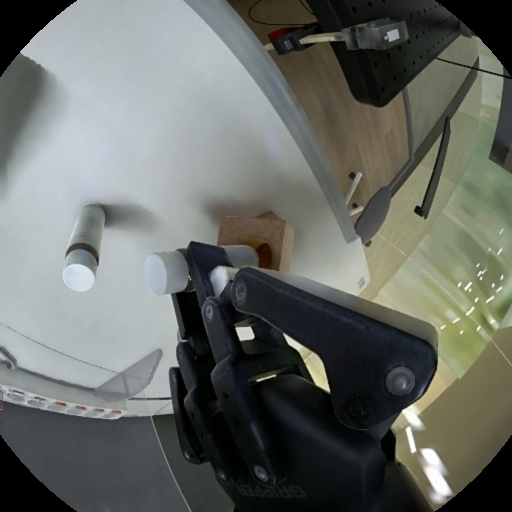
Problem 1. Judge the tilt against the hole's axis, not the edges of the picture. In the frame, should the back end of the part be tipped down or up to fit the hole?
up
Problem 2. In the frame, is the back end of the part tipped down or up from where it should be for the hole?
down
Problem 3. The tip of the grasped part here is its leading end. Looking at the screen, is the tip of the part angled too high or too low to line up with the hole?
Too high
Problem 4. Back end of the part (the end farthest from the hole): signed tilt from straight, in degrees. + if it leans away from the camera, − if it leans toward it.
15°
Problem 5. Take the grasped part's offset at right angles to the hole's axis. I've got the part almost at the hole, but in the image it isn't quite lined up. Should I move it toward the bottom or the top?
top
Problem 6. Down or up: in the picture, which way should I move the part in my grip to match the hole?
up
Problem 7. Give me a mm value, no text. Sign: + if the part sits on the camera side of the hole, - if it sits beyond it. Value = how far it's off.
-4.8
